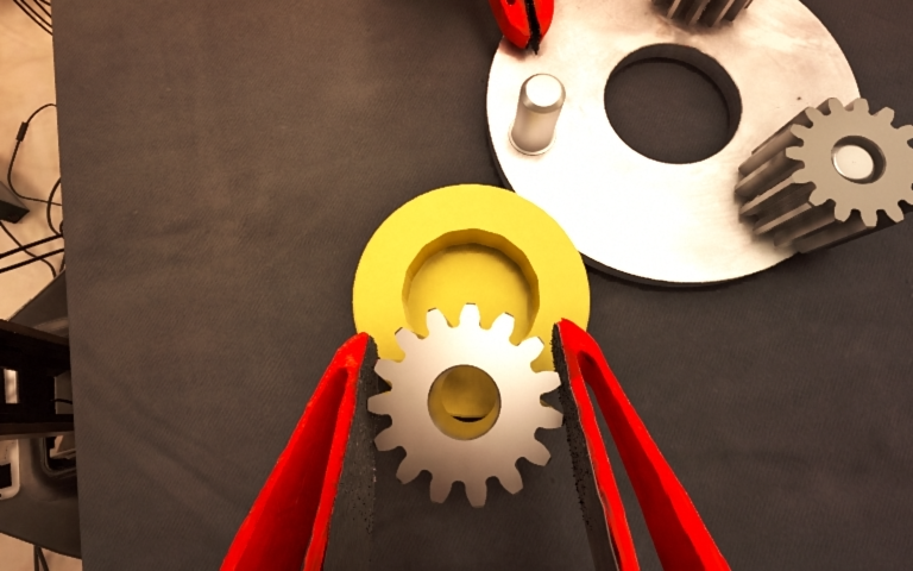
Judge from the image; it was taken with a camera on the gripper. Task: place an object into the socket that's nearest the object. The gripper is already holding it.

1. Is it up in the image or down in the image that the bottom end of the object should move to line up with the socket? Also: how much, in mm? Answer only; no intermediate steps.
up, 29.6 mm

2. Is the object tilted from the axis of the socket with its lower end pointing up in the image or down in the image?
up

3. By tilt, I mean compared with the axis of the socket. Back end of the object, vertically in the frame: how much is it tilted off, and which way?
3°, down

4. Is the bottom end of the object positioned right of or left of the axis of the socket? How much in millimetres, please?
left, 0.8 mm

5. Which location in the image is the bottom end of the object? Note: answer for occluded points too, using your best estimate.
(468, 393)

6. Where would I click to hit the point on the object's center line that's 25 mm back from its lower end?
(464, 401)

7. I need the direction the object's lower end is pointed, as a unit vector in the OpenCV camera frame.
[0.07, 0.17, 0.98]

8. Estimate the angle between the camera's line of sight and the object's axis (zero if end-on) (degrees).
5°

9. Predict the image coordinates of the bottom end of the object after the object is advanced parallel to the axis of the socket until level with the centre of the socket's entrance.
(468, 392)
